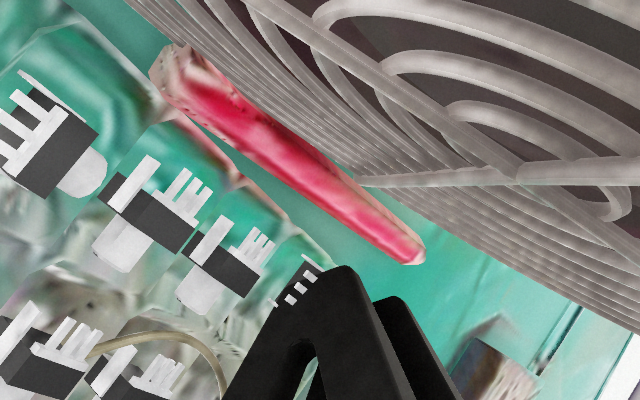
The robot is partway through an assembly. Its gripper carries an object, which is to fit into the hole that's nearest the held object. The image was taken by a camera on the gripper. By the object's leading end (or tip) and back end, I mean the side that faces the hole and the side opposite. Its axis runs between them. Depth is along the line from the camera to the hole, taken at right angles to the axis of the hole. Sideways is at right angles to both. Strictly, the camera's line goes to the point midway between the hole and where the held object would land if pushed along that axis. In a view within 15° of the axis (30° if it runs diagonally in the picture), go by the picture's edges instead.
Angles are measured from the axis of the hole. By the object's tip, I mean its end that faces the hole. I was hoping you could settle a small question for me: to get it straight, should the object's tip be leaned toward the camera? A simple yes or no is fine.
Yes
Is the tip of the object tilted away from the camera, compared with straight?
Yes
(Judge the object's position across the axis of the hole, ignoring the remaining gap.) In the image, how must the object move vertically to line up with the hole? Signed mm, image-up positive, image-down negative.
-3 mm
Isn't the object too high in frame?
Yes
